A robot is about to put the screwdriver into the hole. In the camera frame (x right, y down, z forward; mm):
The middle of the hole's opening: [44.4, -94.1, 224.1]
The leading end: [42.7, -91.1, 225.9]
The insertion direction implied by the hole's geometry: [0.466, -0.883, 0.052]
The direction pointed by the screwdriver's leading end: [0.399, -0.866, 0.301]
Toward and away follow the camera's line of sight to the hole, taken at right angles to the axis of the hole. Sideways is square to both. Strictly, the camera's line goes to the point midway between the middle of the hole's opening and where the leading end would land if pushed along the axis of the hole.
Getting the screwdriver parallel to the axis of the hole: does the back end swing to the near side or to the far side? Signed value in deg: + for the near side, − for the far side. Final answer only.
-15
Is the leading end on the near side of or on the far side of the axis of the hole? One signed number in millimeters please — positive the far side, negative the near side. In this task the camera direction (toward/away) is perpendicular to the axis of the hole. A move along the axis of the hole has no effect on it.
2.0
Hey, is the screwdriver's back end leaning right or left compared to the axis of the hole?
right
